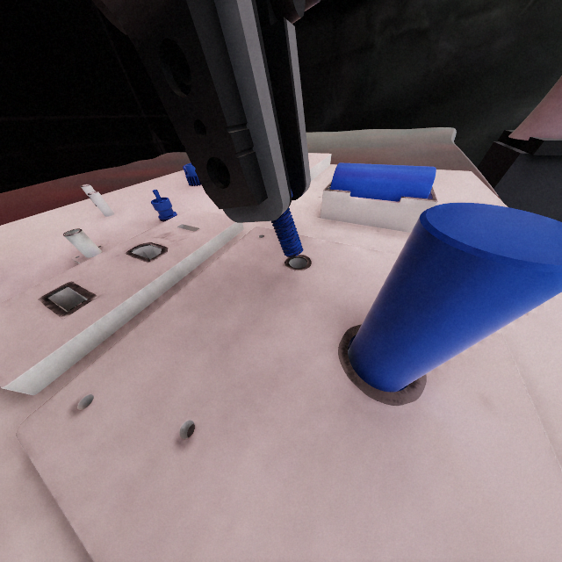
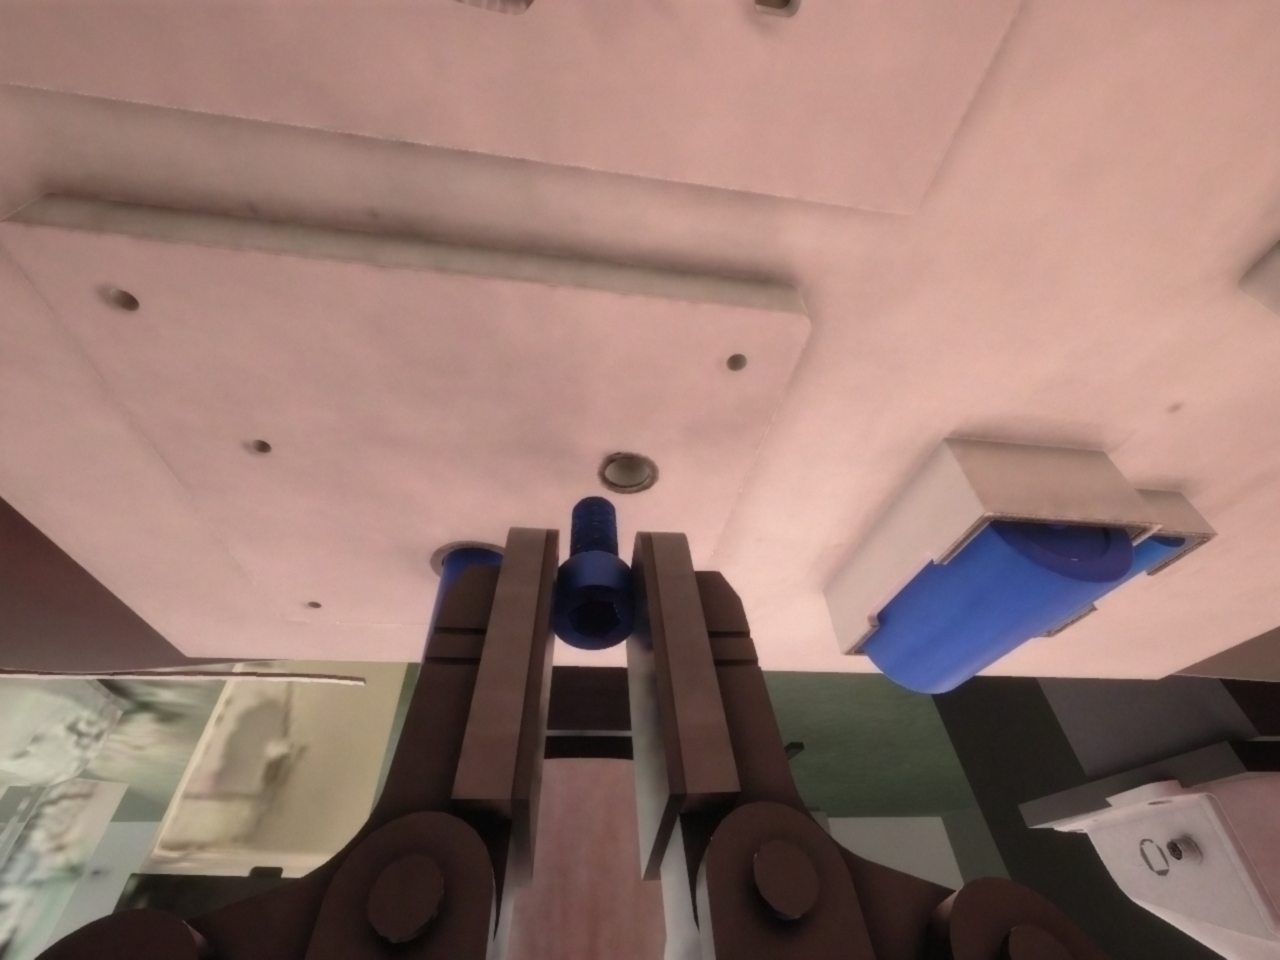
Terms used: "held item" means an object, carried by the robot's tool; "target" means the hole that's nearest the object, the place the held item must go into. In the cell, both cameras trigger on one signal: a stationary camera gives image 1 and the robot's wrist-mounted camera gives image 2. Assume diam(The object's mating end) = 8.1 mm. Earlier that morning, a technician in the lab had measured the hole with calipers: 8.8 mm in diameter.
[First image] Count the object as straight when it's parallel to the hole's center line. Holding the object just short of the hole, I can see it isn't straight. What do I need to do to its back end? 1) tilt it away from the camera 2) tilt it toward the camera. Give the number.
2
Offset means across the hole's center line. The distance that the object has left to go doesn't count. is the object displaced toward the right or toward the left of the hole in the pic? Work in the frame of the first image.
toward the left
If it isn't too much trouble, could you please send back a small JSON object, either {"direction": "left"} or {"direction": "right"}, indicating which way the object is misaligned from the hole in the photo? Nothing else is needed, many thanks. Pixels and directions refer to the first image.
{"direction": "left"}
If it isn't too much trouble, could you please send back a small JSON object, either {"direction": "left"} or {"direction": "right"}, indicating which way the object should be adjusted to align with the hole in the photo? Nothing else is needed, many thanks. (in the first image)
{"direction": "right"}
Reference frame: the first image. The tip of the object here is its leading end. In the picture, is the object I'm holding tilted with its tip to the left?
No
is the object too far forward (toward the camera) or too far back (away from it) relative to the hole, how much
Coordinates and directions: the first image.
too far forward, 6.1 mm
